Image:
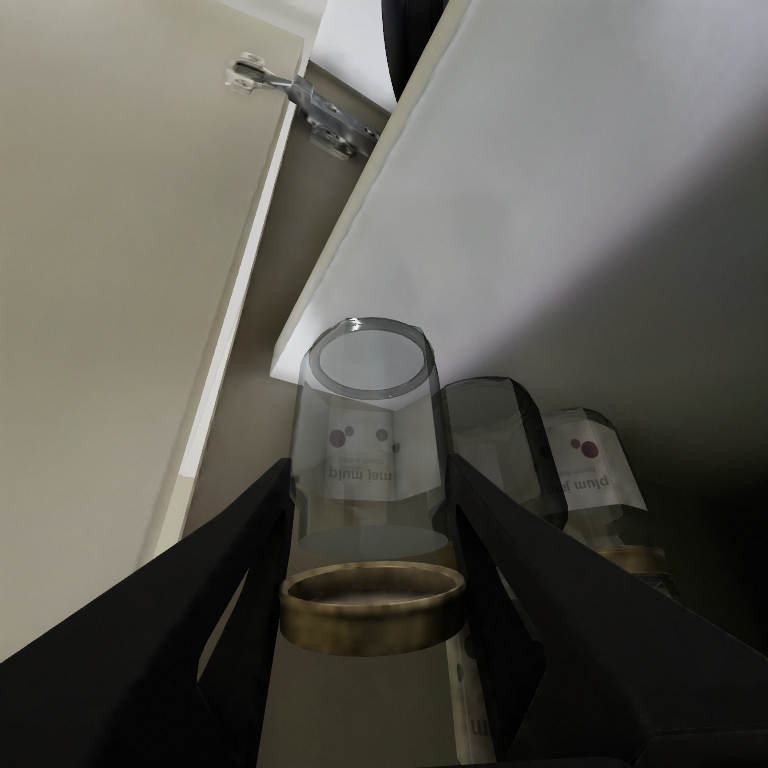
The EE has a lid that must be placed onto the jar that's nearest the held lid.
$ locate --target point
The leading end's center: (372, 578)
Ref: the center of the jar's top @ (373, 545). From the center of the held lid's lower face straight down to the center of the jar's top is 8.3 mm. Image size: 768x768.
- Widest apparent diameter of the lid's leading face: 188 px
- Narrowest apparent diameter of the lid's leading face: 45 px
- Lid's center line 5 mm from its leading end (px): (373, 599)
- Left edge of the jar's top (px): (297, 546)
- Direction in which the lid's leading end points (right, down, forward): [-0.03, -0.97, 0.26]
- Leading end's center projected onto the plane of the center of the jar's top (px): (372, 544)
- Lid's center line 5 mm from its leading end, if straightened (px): (372, 599)
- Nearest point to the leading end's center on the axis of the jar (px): (373, 578)
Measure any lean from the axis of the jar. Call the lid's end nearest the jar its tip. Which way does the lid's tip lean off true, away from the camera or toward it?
Toward
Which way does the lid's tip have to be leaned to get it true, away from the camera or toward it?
Away
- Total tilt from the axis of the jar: 19.8°
